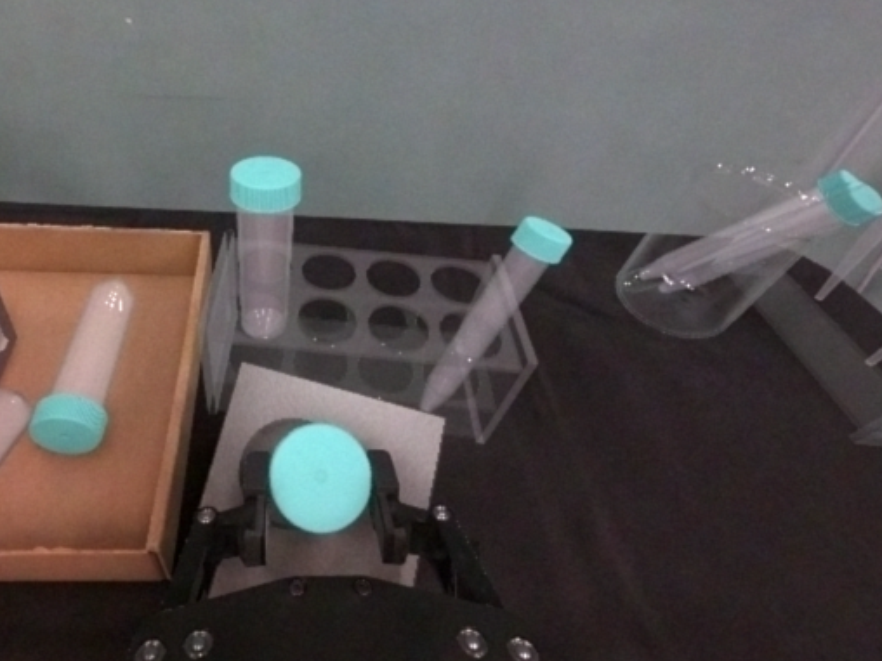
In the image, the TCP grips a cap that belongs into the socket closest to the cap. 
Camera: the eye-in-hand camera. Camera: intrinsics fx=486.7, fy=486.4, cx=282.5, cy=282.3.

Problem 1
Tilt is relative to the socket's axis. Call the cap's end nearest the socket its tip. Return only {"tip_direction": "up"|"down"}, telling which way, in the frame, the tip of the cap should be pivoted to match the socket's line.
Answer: {"tip_direction": "up"}

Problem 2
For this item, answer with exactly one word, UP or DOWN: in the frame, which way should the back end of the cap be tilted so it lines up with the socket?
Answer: DOWN

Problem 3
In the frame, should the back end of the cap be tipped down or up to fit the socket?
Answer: down

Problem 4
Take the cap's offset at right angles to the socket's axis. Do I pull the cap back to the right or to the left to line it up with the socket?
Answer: left

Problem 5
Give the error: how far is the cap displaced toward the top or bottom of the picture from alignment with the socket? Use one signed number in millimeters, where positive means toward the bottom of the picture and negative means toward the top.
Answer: -1.1 mm

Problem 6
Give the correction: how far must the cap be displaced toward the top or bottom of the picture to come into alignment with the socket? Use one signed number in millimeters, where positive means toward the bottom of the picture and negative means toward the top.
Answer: +1.1 mm
